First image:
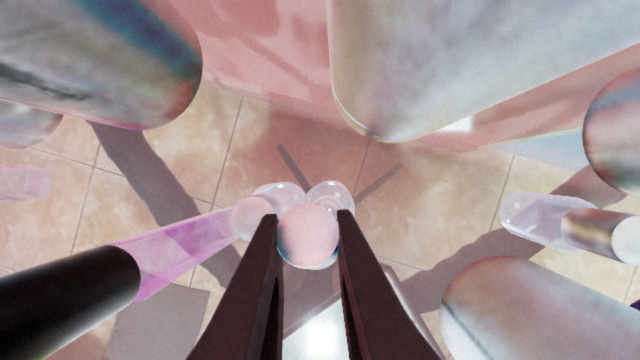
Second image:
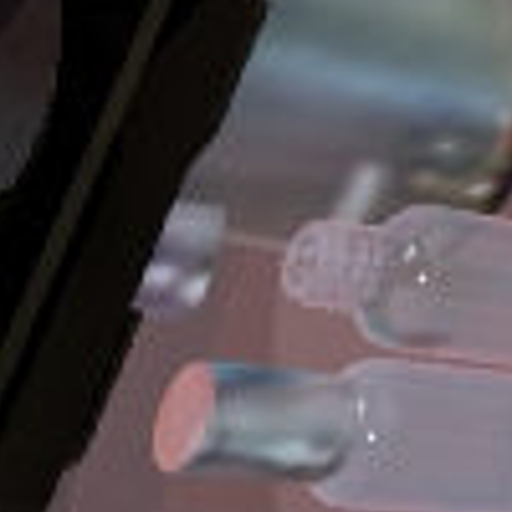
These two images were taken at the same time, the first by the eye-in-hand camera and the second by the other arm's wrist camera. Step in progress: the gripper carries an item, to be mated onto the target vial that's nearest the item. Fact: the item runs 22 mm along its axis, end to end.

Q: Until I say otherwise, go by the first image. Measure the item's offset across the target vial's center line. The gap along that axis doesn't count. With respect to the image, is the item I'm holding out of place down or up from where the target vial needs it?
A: down

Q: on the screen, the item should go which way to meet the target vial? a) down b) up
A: b

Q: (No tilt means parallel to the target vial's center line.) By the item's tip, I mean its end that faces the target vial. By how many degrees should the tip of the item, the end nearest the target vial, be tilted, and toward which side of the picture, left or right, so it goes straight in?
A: 2° to the left

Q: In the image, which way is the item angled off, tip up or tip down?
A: Tip down

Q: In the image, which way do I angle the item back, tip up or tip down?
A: Tip up

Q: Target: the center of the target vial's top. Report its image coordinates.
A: [326, 215]

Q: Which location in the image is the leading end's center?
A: [315, 243]

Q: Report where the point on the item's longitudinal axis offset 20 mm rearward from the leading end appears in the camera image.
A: [307, 234]

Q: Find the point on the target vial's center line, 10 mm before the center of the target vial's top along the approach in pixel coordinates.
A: [325, 219]

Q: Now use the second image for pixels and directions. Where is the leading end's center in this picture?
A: [207, 263]

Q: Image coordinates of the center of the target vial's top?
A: [304, 259]

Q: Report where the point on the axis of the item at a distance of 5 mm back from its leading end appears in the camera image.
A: [169, 258]

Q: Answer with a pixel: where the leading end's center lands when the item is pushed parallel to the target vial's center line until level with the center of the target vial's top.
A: [319, 280]

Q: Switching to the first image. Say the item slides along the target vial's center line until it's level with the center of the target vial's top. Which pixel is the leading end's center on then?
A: [319, 232]

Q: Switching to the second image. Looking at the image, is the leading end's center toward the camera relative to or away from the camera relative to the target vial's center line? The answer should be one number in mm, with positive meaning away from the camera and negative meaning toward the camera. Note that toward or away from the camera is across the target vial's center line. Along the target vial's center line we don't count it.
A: -6.4

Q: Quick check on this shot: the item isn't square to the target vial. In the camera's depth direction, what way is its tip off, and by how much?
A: Toward the camera, 20°
